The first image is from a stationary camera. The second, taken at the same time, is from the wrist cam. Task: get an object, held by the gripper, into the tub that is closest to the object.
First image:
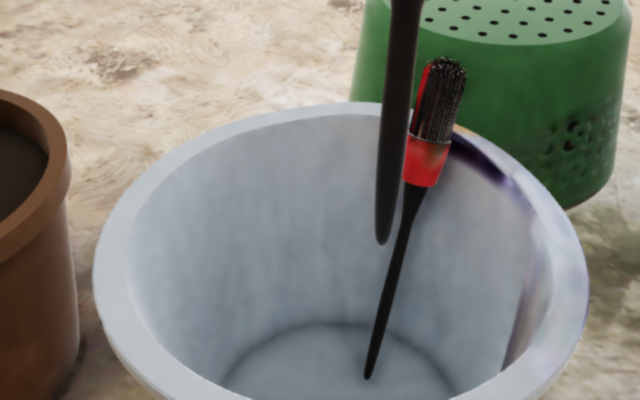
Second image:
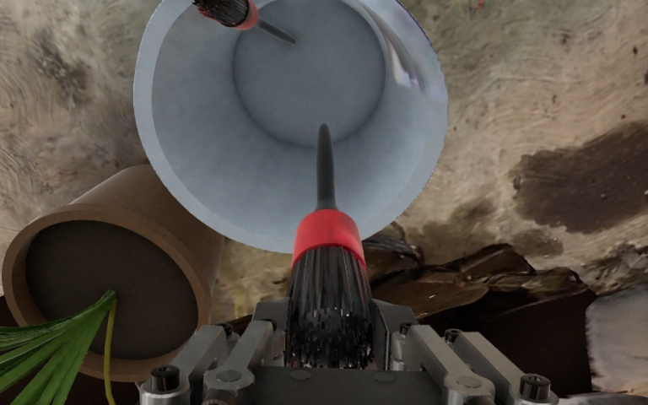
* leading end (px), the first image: [381, 241]
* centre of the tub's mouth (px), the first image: [342, 238]
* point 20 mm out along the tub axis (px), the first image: [343, 205]
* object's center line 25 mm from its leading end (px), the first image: [386, 200]
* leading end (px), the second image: [323, 126]
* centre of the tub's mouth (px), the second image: [288, 119]
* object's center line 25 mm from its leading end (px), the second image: [324, 140]
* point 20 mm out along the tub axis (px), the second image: [284, 128]
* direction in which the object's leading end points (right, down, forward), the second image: [-0.01, -0.49, 0.87]
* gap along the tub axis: 17.5 mm
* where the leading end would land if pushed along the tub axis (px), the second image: [325, 118]
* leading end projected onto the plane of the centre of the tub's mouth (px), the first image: [379, 271]
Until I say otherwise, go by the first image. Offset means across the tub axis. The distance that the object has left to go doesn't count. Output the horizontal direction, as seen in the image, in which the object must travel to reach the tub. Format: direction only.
left
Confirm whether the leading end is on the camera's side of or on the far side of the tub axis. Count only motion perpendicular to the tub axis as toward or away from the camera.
camera's side
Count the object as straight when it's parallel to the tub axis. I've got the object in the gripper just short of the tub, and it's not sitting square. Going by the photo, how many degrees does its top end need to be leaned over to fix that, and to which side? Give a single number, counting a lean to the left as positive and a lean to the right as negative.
2°
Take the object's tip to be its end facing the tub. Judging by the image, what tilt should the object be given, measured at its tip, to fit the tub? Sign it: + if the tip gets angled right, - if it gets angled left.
2°
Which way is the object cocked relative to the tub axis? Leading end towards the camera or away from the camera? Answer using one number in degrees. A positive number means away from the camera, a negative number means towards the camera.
6
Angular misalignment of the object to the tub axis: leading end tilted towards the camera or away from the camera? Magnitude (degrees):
6° away
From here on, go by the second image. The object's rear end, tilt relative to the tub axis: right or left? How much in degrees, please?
6° right
